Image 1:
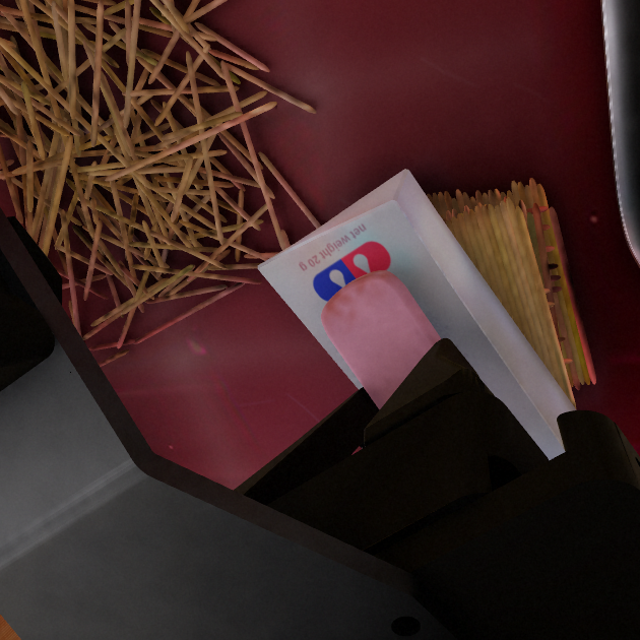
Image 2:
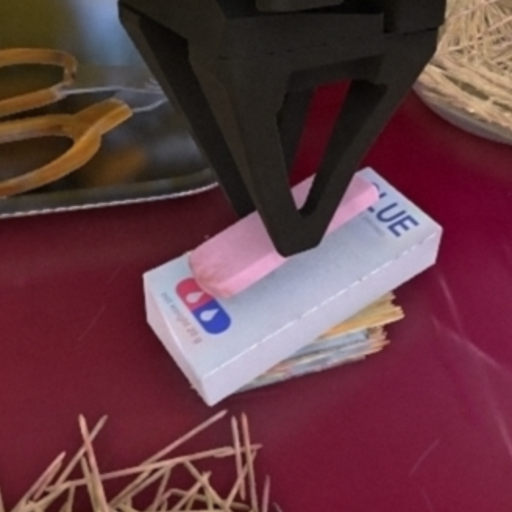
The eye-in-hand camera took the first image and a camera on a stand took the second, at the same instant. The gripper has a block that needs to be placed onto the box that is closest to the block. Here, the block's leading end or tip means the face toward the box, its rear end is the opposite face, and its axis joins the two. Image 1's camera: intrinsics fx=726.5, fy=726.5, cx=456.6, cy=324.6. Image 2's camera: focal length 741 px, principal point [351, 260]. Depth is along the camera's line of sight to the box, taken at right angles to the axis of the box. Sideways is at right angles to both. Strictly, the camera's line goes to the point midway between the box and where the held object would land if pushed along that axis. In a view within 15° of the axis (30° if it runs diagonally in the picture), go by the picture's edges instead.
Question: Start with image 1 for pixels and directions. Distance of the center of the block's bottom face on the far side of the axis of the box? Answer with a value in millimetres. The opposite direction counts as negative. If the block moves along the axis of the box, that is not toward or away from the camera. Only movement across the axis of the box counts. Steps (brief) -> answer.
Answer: Image 1: leading end at [421, 384], box at [429, 373]
Image 2: leading end at [284, 235], box at [291, 255]
Let g be the gap along the axis, d the offset away from image 1's camera, and s the offset to the right in image 1
s ≈ -0.5 mm
In image 1 it looks 3.7 mm out along the axis: 0.58 g + 0.82 d = 3.7
In image 2 it looks 6.7 mm out along the axis: 0.65 g - 0.36 d + 0.67 s = 6.7
Solving: g = 9.6 mm, d = -2.3 mm
Answer: -2.3

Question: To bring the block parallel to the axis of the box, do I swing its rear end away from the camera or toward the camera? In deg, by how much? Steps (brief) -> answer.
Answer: If it were straight, the block would be seen about 36° from end-on
It's seen about 22° from end-on
Its rear end leans 36 - 22 = 14° toward the camera, so its leading end points away from the camera
Answer: Away, 14°

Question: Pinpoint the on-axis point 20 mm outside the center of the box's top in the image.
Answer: [408, 412]

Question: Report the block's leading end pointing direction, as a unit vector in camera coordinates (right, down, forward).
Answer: [0.13, -0.25, 0.96]

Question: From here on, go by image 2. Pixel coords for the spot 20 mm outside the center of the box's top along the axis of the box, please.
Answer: [289, 215]

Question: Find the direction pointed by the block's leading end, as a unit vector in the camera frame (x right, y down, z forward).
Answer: [0.20, 0.71, 0.68]

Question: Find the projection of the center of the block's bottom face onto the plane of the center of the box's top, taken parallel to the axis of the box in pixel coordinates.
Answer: [285, 253]

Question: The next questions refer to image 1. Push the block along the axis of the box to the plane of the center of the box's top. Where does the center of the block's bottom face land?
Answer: [431, 366]
